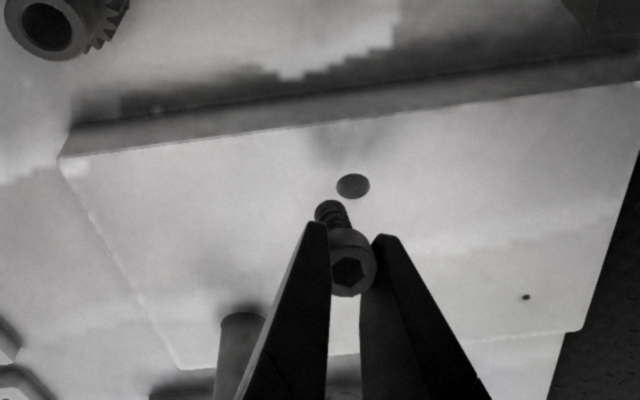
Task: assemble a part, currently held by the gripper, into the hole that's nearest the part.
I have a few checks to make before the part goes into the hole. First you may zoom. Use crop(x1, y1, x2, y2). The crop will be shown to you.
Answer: crop(240, 120, 430, 310)
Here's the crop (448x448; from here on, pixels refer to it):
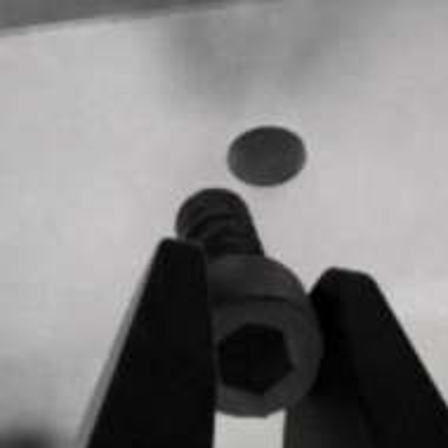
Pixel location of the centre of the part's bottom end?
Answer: [212, 220]
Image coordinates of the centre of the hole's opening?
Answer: [266, 157]
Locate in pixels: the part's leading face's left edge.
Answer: [173, 225]
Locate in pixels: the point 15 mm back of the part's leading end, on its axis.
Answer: [232, 286]
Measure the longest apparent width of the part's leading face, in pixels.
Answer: 77
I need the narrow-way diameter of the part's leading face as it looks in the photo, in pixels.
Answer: 68
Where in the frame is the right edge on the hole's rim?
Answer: [306, 154]
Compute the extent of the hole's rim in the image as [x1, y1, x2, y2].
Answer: [227, 127, 306, 186]
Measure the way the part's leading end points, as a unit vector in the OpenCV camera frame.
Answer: [-0.11, -0.40, 0.91]
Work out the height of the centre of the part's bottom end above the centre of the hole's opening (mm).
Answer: 11.8
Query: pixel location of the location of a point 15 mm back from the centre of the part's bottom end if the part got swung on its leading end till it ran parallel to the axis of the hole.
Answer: [218, 325]
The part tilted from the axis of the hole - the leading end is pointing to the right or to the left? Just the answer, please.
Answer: Left
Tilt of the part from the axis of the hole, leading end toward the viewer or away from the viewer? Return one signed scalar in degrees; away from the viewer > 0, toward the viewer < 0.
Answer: 18
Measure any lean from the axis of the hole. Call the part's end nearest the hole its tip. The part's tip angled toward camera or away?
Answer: away
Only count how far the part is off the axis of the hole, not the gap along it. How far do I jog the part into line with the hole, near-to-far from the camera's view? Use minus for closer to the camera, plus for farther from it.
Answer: +2.1 mm
